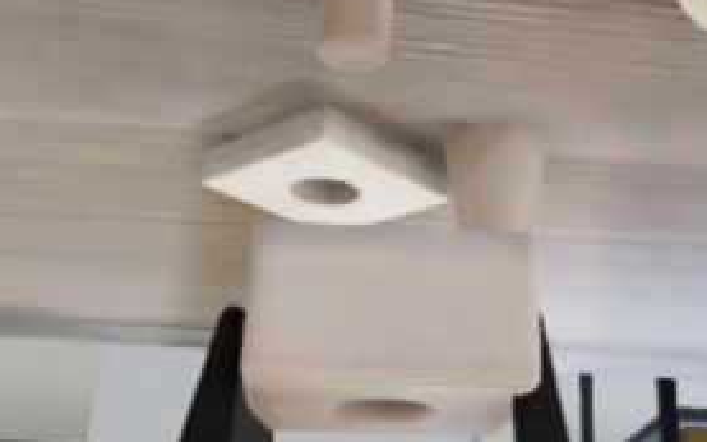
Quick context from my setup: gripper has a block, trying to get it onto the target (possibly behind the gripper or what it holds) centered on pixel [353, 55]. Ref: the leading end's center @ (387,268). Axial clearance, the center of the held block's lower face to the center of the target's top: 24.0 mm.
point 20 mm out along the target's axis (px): (339,212)
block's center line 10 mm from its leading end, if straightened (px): (382,356)
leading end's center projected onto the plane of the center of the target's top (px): (399,83)
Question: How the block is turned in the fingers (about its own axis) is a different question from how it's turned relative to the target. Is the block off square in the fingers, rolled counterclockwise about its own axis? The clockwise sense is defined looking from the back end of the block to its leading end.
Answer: no
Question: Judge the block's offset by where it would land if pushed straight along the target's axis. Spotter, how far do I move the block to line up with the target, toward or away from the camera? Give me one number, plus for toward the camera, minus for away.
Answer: +6.2 mm
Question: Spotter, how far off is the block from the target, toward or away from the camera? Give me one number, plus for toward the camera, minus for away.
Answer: -6.2 mm
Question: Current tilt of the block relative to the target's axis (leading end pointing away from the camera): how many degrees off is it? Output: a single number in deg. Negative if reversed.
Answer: -1
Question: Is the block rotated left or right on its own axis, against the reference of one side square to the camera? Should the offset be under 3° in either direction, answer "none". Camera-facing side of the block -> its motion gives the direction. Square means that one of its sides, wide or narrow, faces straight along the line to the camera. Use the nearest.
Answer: right
